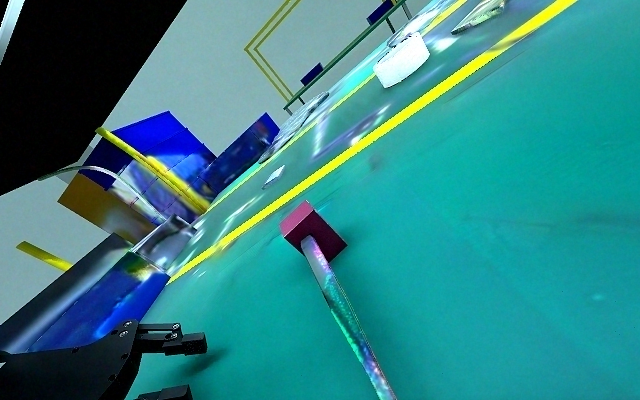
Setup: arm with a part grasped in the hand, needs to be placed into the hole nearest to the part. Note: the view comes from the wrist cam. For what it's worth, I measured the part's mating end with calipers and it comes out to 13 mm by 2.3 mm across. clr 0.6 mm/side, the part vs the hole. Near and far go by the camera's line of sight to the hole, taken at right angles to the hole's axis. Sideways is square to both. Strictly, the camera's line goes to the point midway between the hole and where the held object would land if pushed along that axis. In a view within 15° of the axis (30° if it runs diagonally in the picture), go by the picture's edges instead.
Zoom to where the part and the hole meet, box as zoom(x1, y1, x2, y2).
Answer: zoom(260, 210, 360, 310)
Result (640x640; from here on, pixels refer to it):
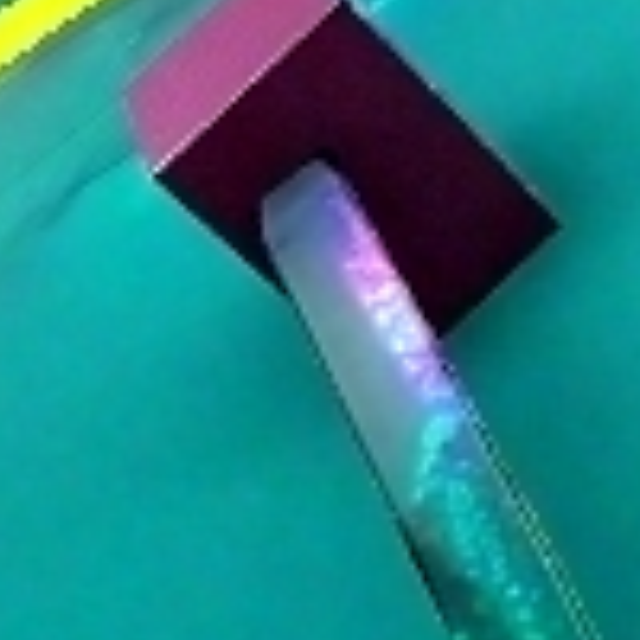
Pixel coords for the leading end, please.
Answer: (290, 183)
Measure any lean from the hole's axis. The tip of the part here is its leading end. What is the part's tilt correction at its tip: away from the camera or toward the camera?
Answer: The tip needs 2° away from the camera.
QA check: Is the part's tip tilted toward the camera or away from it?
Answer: The tip is tilted 2° toward the camera.
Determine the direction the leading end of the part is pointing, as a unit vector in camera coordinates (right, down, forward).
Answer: [-0.30, -0.32, 0.90]
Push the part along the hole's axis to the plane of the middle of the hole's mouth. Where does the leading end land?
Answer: (288, 179)
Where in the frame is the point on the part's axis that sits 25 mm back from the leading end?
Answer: (343, 285)
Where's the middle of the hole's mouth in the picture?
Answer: (294, 188)
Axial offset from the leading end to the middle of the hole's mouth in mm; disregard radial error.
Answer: 1.2 mm
